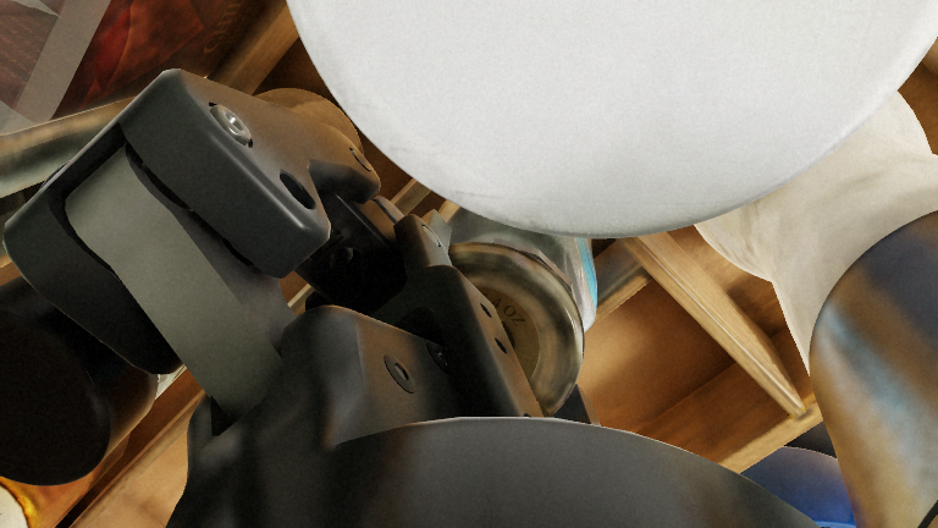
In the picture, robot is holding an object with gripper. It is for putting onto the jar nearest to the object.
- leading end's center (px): (480, 339)
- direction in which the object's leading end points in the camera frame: [0.13, -0.33, 0.94]
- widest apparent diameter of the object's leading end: 206 px
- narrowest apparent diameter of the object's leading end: 186 px
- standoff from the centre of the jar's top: 8.9 mm
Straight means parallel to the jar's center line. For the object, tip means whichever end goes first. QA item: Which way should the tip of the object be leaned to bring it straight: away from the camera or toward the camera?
The tip should be leaned 4° toward the camera.
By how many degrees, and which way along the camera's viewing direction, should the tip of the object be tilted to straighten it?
4° toward the camera
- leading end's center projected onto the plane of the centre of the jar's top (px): (484, 322)
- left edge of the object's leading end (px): (380, 313)
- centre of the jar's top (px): (493, 324)
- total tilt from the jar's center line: 4°
